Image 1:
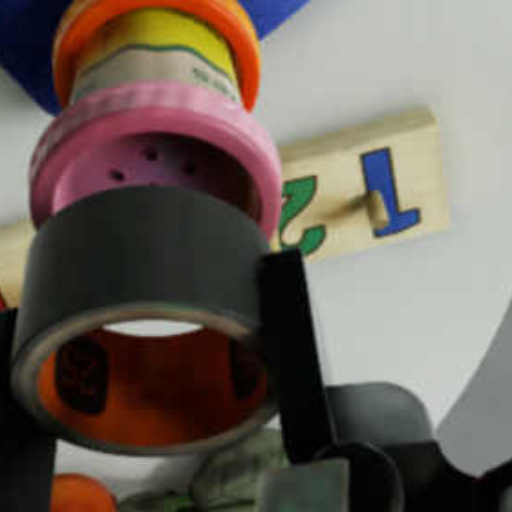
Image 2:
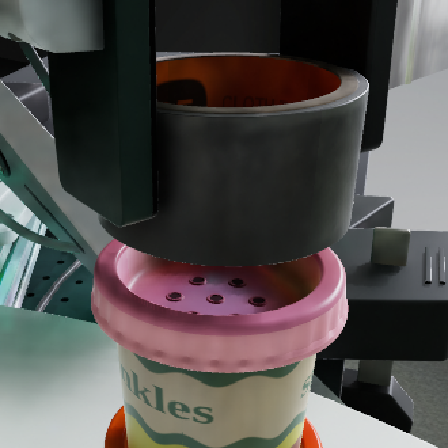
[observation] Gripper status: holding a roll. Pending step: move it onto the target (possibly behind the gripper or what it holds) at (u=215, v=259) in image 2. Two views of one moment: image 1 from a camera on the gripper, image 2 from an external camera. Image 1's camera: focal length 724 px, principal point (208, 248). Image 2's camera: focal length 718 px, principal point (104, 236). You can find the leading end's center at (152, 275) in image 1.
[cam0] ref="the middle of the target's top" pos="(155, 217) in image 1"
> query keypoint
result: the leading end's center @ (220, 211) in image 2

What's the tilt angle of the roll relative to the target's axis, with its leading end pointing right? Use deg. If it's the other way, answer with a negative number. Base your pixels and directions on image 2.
-1

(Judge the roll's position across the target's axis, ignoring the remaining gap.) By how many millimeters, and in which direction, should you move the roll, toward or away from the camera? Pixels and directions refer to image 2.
4 mm away from the camera

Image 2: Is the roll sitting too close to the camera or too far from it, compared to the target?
Too close
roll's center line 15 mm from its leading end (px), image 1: (152, 339)
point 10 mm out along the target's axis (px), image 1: (154, 253)
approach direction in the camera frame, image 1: [-0.04, -0.70, 0.71]
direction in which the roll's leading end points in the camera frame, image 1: [-0.05, -0.72, 0.69]
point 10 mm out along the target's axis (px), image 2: (215, 213)
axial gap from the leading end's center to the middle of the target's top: 12 mm
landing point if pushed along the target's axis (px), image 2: (219, 267)
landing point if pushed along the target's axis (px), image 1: (153, 231)
